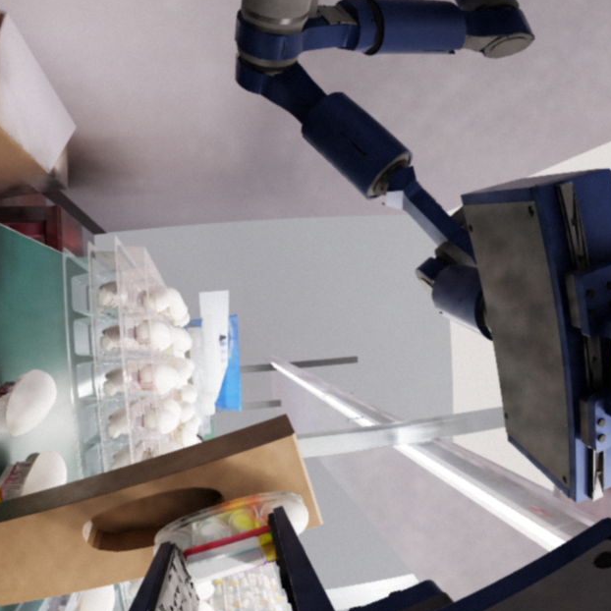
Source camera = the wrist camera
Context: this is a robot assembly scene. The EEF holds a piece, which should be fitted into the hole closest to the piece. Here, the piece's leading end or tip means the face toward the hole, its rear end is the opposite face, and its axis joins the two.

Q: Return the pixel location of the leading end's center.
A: (228, 525)
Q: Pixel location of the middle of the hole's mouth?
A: (152, 521)
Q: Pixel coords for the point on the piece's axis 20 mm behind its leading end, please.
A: (232, 558)
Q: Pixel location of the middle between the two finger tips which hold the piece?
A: (233, 558)
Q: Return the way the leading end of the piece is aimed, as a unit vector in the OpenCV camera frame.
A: [-0.07, -0.26, 0.96]
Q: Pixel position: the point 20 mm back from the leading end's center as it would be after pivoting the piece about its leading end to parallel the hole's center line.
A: (232, 557)
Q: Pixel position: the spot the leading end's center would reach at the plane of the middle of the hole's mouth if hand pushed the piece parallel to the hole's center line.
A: (226, 508)
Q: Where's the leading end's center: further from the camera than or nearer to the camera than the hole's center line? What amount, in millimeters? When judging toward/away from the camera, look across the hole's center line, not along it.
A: Nearer, 7.0 mm
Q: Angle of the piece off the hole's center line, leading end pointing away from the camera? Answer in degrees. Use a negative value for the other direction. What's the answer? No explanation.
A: -1
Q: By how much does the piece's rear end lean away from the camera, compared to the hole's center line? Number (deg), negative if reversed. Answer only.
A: 1
